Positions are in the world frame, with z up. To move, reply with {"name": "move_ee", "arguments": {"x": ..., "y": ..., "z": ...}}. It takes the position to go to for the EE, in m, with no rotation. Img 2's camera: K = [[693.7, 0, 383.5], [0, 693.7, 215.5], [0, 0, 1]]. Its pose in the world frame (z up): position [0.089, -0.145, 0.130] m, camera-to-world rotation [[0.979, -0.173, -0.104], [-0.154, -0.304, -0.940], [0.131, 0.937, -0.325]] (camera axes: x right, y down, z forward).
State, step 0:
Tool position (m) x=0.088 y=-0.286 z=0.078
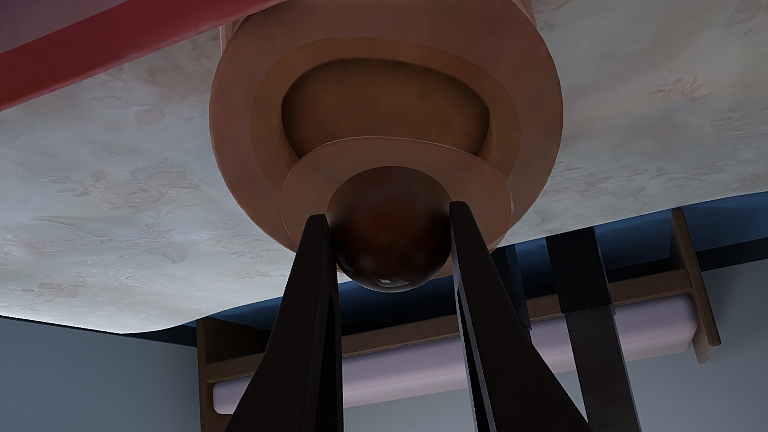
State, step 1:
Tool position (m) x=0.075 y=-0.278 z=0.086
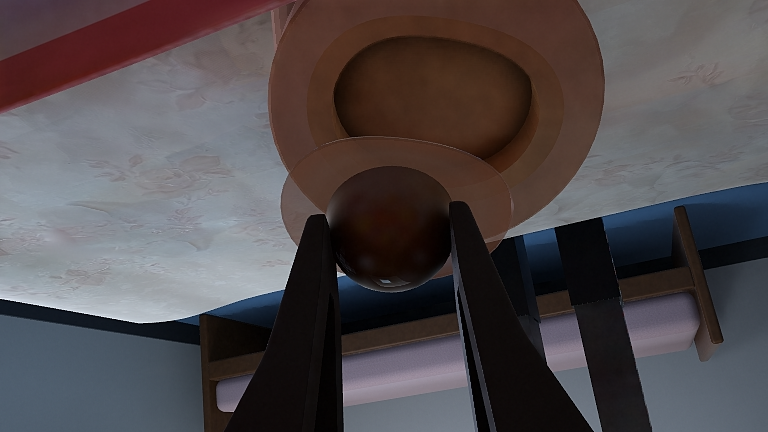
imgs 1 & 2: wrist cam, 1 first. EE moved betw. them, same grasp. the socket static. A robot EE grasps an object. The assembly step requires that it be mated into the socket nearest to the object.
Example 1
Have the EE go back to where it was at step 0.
{"name": "move_ee", "arguments": {"x": 0.088, "y": -0.286, "z": 0.078}}
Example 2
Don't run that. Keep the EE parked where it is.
{"name": "move_ee", "arguments": {"x": 0.075, "y": -0.278, "z": 0.086}}
